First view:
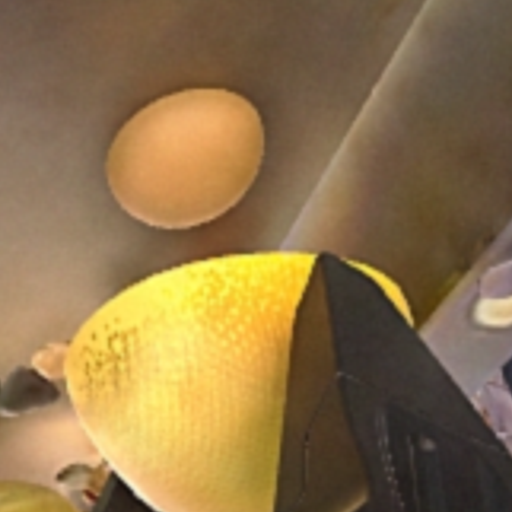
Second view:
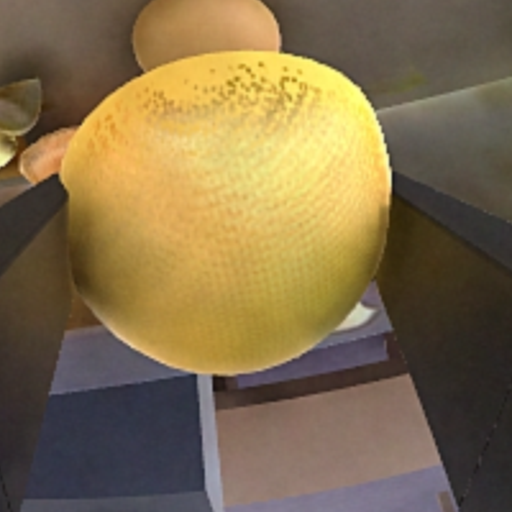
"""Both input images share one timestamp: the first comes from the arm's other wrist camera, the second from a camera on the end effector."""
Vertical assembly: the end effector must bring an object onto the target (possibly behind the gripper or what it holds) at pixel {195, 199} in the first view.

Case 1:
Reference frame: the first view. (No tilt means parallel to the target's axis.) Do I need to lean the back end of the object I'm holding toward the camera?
Yes.
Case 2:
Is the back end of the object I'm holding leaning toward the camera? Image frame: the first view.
No.
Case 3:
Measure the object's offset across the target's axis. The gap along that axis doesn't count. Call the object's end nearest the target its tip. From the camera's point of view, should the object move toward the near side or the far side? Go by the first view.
Toward the near side.
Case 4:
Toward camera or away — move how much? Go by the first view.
1 mm toward the camera.
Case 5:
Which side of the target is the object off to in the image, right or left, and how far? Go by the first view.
Right, 2 mm
